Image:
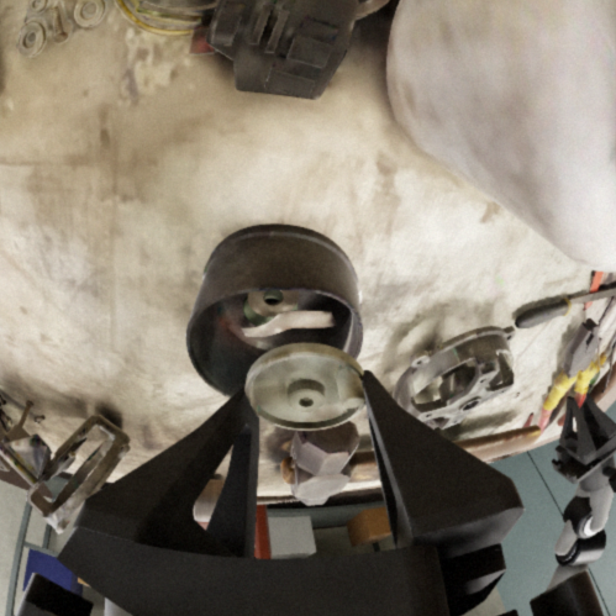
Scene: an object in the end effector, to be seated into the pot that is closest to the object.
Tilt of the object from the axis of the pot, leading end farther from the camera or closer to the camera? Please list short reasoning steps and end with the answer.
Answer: If it were straight, the object would be seen about 53° from end-on
It's seen about 48° from end-on
Its tail end leans 53 - 48 = 5° closer to the camera, so its leading end points farther from the camera
Answer: Farther
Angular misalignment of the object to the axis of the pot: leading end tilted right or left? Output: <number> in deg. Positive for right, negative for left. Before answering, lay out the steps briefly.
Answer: Leading end at [305, 386]
10 mm back along its center line: [305, 407]
If it were straight, that would be at [310, 408]
The difference has a component of 4.9 px left
At about 2.9 px/mm, that's 4.9 / 2.9 = 1.7 mm
Its tail end leans asin(1.7 / 10) = 10° that way, so its leading end points right
Answer: 10
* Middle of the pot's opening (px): [275, 358]
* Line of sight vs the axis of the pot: 47 degrees
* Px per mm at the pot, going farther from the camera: 1.7
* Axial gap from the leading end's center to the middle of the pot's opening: 16.1 mm
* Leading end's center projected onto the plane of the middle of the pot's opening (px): [299, 355]
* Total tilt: 11 degrees
